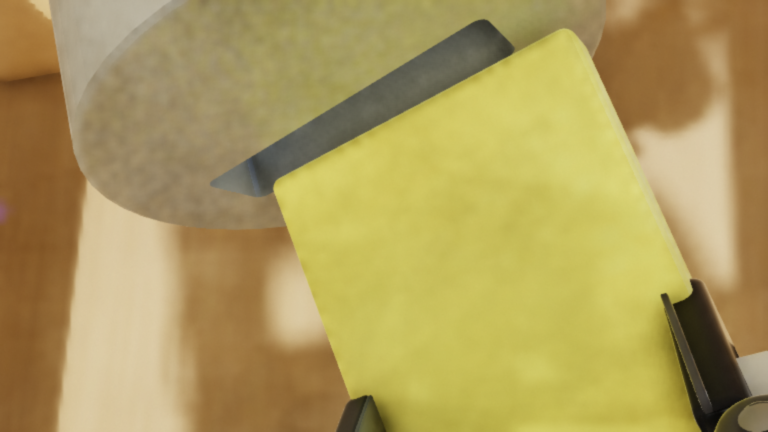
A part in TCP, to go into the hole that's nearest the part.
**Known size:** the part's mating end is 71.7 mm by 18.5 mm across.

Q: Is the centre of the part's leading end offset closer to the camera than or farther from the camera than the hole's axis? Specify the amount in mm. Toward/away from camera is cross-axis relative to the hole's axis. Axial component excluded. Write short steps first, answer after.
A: Leading end at (418, 113), hole at (354, 121)
Gap along the axis ≈ 3.8 mm
Pushed straight in, it lands at (413, 98)
Its miss has a component of 1.5 px closer to the camera
Scale that way ≈ 2.16 px/mm
Offset = 1.5 / 2.16 = 0.7 mm
Final answer: 0.7 mm closer
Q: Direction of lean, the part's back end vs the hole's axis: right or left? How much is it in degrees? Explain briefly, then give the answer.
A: Leading end at (418, 113)
50 mm back along its center line: (511, 335)
If it were straight, that would be at (499, 338)
The difference has a component of 14.9 px right
At about 5.11 px/mm, that's 14.9 / 5.11 = 2.9 mm
Its back end leans asin(2.9 / 50) = 3° that way, so its leading end points left
Final answer: 3° right
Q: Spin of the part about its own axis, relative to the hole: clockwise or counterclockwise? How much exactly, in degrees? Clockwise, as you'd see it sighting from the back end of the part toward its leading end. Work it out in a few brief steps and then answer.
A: Across its leading end, its midline runs from (289, 182) to (575, 31)
Matched to the hole, that would run from (291, 182) to (574, 30)
So it's rolled about 2° clockwise
Final answer: 2° clockwise
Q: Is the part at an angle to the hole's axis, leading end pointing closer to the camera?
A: yes
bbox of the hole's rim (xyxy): [205, 14, 518, 199]
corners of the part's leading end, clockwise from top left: (267, 181), (566, 21), (582, 40), (308, 182)
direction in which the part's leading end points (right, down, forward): [-0.37, -0.92, 0.13]
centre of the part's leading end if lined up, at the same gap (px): (359, 136)
